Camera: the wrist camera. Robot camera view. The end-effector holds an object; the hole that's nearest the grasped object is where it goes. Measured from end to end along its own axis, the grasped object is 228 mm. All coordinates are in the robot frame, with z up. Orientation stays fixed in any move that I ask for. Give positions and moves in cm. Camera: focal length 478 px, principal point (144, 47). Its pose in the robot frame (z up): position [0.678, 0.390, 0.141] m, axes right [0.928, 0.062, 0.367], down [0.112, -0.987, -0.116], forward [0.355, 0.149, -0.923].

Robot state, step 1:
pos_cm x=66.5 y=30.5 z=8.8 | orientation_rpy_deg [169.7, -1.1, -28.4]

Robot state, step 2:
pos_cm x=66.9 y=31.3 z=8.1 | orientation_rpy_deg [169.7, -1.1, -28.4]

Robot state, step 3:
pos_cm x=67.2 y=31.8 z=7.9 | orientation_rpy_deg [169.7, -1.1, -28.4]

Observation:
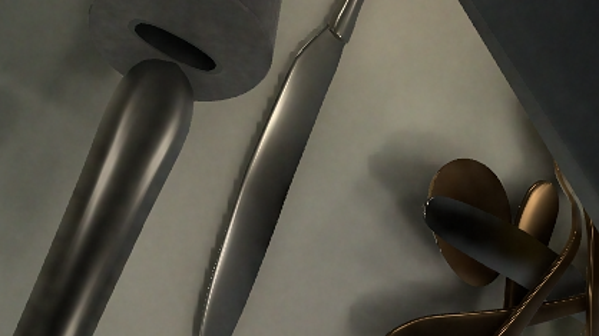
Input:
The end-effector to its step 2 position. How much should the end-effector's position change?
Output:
x=-0.3 y=-0.5 z=0.2
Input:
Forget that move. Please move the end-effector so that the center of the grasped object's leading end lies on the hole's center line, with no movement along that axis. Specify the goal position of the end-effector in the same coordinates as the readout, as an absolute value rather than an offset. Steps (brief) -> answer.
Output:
Now at x=67.2 y=31.8 z=7.9
Move by x=-0.1 y=0.1 z=0.2
x: 67.2 - 0.1 = 67.1
y: 31.8 + 0.1 = 31.9
z: 7.9 + 0.2 = 8.1
Answer: x=67.1 y=31.9 z=8.1
